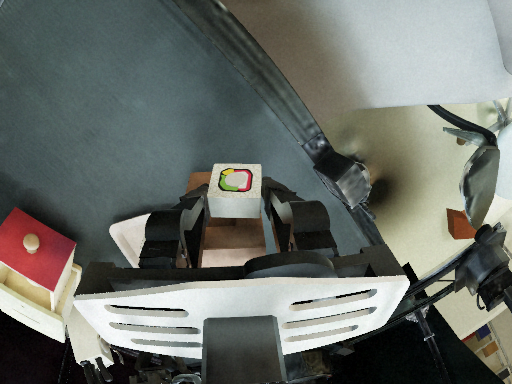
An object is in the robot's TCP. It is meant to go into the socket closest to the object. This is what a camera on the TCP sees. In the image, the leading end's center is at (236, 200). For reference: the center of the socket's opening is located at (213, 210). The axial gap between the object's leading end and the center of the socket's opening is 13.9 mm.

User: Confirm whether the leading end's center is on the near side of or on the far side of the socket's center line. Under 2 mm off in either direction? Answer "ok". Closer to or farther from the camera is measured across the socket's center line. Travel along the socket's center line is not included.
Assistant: Near side
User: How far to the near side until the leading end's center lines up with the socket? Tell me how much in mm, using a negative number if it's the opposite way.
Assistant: -6.4
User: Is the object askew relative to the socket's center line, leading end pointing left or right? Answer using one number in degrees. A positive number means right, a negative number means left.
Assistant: 1
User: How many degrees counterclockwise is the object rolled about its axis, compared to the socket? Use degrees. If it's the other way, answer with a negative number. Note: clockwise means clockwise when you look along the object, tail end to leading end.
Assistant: -5
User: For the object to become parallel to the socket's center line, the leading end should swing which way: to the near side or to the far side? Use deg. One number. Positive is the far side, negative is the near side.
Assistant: -8
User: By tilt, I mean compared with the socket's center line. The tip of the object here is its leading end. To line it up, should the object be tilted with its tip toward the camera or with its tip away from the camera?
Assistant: Tilt it 8° with its tip toward the camera.
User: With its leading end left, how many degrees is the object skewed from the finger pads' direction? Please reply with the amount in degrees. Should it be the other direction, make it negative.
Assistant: 0
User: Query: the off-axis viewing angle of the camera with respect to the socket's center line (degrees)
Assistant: 50
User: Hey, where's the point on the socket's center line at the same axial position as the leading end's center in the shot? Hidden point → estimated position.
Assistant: (211, 197)
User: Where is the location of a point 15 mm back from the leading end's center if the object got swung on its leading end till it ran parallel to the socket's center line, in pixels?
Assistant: (235, 184)
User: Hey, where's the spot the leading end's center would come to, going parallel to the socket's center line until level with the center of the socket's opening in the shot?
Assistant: (237, 213)
